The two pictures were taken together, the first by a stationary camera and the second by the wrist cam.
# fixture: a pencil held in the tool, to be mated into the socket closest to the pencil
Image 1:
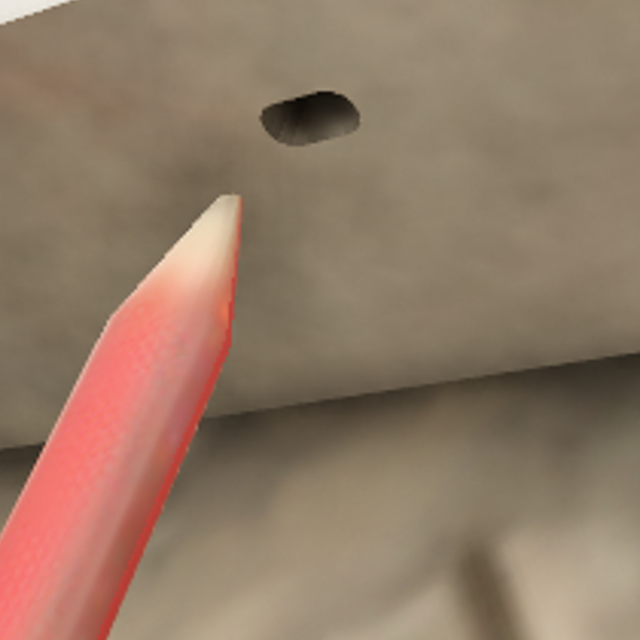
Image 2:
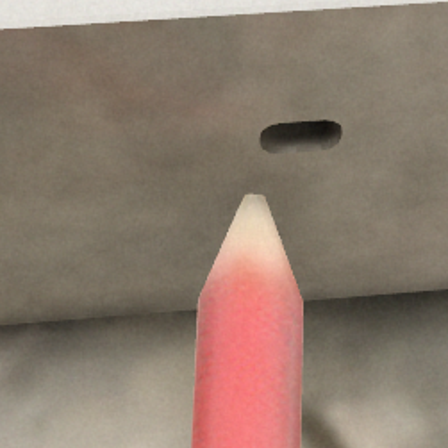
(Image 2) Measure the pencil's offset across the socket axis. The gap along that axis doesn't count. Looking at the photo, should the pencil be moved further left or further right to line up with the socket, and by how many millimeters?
Further right, 6.9 mm

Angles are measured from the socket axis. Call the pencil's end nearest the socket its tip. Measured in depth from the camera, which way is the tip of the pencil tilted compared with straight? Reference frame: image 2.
Toward the camera

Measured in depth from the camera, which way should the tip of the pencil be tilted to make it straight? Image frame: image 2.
Away from the camera

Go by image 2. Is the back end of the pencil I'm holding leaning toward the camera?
No.

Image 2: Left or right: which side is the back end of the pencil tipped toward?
Left

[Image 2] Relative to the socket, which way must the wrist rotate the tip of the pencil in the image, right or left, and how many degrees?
Left, 8 degrees
